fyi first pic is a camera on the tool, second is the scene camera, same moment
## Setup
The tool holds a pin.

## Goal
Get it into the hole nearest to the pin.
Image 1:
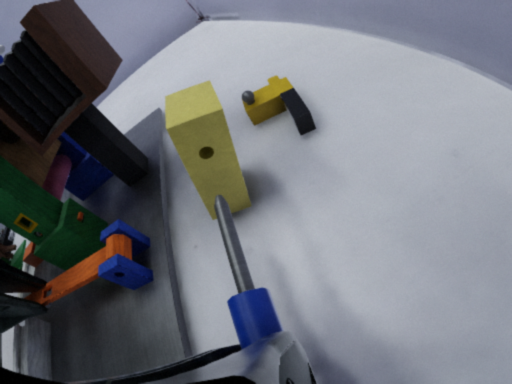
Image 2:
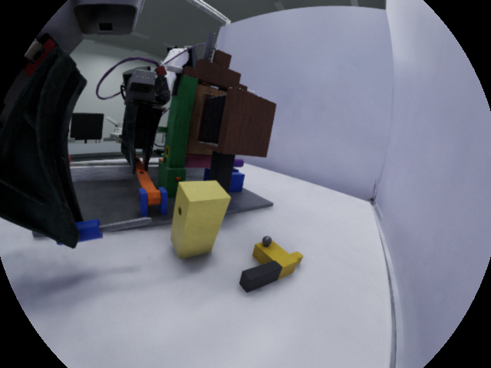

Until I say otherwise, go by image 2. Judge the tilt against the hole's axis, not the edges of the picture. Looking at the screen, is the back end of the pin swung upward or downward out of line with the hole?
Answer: downward
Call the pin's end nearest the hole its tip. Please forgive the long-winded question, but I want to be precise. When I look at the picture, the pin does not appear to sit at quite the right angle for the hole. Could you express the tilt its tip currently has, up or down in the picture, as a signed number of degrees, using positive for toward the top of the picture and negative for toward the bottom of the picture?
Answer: +4°
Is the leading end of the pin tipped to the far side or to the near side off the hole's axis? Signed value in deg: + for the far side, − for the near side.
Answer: -6
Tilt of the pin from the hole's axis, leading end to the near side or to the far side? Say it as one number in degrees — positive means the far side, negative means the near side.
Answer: -6
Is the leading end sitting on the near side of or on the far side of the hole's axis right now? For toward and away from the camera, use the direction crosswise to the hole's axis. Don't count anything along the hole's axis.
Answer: Far side
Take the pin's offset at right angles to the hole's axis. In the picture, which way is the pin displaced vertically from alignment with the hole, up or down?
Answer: Down
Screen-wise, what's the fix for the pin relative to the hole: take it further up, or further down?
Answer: Take it further up on the screen.
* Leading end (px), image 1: (218, 196)
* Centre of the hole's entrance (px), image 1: (206, 152)
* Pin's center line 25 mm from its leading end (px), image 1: (233, 249)
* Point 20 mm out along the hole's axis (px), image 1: (214, 180)
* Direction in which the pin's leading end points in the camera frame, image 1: [-0.30, -0.78, 0.55]
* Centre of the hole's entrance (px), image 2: (179, 210)
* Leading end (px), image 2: (151, 219)
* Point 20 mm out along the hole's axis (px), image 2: (156, 213)
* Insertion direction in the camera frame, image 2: [0.75, -0.04, 0.66]
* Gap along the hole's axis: 23 mm
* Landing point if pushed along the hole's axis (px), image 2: (178, 216)
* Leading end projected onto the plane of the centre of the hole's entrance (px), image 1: (209, 162)
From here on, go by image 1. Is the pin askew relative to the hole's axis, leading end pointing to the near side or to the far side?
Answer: Near side
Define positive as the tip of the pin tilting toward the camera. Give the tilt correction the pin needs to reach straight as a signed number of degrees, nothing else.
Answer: -7
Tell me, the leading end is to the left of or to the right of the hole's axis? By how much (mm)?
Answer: 0 mm
